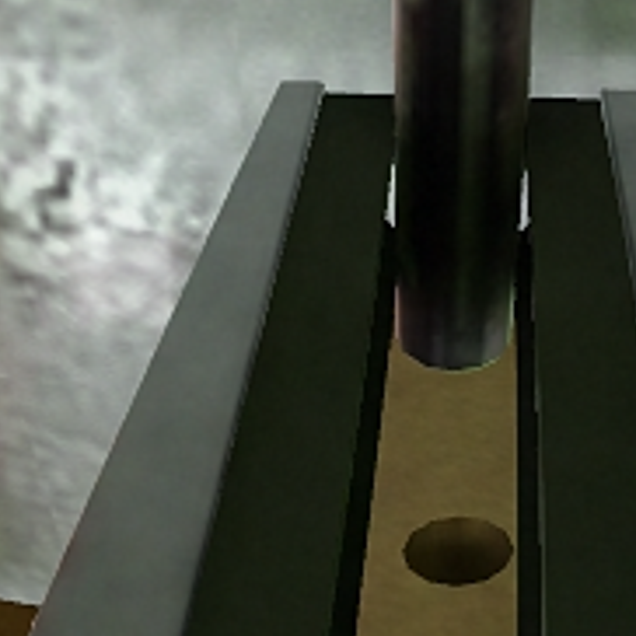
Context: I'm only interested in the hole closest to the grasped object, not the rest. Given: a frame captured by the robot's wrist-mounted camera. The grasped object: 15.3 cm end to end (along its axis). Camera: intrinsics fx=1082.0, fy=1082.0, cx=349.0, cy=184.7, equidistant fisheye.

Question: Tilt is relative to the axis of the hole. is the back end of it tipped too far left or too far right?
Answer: right
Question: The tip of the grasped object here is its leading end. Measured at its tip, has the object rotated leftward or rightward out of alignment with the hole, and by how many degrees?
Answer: Leftward, 4°
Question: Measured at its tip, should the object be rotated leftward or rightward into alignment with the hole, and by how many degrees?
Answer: Rightward, 4°
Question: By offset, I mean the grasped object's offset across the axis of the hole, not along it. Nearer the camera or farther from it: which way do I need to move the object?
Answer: Nearer the camera.
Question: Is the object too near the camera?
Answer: No
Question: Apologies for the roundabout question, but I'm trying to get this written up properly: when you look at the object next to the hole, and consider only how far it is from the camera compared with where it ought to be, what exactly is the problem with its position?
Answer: It's too far from the camera
